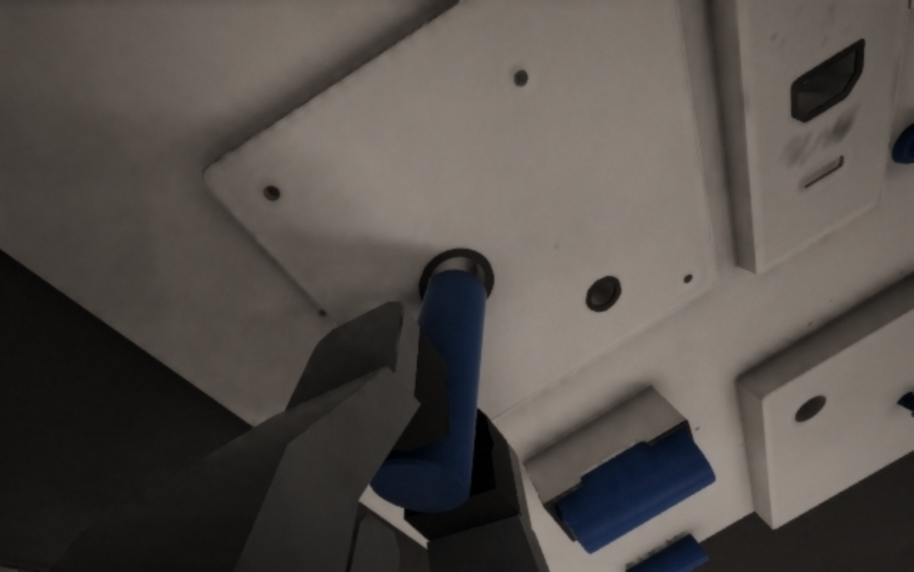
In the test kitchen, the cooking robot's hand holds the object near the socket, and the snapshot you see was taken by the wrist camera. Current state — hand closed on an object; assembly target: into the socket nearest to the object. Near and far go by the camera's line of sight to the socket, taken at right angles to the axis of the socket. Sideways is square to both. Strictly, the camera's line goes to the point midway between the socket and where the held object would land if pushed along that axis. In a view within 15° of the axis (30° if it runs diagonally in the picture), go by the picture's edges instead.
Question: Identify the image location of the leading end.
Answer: [456, 293]

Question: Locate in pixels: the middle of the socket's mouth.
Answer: [457, 284]

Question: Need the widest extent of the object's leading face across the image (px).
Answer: 60

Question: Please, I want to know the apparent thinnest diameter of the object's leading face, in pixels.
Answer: 48

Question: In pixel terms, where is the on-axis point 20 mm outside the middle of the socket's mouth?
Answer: [477, 322]

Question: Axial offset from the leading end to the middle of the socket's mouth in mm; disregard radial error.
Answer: 5 mm

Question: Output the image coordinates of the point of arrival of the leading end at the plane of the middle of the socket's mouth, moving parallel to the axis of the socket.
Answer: [452, 284]

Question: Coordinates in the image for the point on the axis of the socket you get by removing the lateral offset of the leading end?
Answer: [462, 293]

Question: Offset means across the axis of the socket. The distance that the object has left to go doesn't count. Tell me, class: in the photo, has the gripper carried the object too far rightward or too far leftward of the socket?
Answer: It has carried it too far leftward.

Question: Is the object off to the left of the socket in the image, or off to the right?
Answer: It's off to the left.

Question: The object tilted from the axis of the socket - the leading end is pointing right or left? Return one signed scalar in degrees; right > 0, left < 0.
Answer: 22

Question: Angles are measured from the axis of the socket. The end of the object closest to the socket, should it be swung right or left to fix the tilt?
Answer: It should be swung left.
